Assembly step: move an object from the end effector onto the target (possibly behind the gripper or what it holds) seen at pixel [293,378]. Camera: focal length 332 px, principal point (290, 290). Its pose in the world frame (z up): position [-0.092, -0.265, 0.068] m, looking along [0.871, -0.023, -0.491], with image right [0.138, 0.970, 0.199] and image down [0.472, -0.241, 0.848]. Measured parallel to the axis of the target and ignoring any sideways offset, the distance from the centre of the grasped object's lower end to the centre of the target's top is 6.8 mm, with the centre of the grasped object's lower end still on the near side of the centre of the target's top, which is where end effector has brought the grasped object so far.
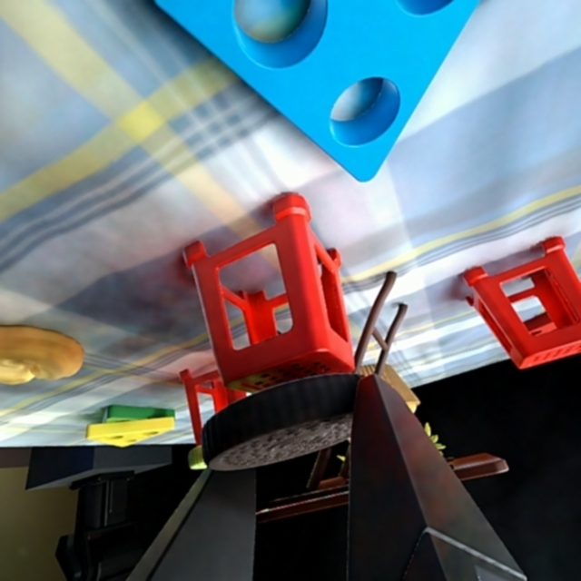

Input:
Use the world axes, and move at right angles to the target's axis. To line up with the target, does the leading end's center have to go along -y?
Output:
no
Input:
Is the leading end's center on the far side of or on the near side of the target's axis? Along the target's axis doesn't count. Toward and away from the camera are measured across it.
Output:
far side
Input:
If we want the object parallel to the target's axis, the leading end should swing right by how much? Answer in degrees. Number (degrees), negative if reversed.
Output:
3
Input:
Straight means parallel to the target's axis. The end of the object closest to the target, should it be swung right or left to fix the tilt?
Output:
It should be swung right.
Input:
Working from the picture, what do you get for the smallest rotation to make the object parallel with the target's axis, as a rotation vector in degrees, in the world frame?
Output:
[4, 3, 0]
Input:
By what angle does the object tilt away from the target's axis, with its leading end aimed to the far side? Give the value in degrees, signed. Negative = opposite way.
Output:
4
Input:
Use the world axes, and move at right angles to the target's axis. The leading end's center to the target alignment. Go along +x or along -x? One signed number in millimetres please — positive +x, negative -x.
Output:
-2
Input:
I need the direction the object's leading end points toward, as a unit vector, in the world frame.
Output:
[0.06, -0.06, -1.00]
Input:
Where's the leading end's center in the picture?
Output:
(290, 409)
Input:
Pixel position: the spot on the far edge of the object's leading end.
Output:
(295, 426)
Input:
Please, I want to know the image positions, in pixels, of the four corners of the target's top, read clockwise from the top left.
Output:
(214, 386), (326, 347), (359, 371), (271, 399)
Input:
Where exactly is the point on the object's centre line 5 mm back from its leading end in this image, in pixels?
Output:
(295, 429)
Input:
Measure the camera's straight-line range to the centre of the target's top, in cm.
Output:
8.9 cm
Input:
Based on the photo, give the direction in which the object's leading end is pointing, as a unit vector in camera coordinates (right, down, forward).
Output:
[-0.25, -0.80, 0.54]
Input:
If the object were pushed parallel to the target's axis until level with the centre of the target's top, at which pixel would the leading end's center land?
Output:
(285, 382)
